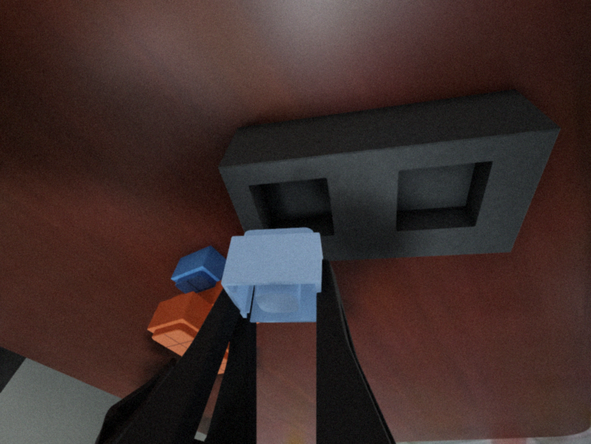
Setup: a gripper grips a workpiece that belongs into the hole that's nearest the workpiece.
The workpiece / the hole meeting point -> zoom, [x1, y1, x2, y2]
[200, 170, 390, 360]
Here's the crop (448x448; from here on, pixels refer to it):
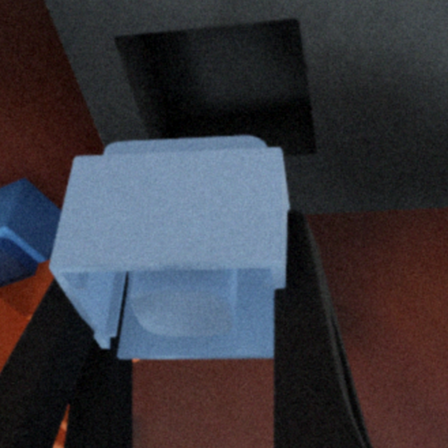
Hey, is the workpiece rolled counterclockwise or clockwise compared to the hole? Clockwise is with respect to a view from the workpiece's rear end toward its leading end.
Clockwise
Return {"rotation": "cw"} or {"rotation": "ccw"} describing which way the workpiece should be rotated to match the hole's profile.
{"rotation": "ccw"}
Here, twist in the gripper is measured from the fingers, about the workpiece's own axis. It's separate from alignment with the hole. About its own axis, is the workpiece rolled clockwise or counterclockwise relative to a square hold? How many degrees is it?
Clockwise, 7 degrees
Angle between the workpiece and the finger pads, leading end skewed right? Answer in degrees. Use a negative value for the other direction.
0
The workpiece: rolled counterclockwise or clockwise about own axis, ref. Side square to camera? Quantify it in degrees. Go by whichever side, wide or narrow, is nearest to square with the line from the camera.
Counterclockwise, 13 degrees
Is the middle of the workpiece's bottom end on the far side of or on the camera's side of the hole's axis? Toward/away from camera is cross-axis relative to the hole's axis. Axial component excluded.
Camera's side
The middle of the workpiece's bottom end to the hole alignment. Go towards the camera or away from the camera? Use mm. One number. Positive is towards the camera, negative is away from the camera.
-0.8
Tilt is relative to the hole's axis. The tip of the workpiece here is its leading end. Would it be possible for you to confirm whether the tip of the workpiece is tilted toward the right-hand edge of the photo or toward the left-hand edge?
It is tilted toward the left-hand edge.
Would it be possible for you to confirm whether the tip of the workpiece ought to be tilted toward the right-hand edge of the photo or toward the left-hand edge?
It ought to be tilted toward the right-hand edge.
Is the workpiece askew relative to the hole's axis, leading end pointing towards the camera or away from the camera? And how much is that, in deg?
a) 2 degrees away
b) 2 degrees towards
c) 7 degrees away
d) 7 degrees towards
d
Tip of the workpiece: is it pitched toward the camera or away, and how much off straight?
Toward, 7°
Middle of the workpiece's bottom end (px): [195, 185]
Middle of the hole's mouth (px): [221, 98]
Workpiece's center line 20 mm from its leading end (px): [185, 292]
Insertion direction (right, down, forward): [0.09, -0.68, 0.73]
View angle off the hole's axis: 41 degrees
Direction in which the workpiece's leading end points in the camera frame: [0.05, -0.77, 0.64]
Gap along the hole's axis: 23.9 mm
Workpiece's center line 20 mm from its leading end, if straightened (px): [179, 283]
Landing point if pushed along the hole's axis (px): [210, 93]
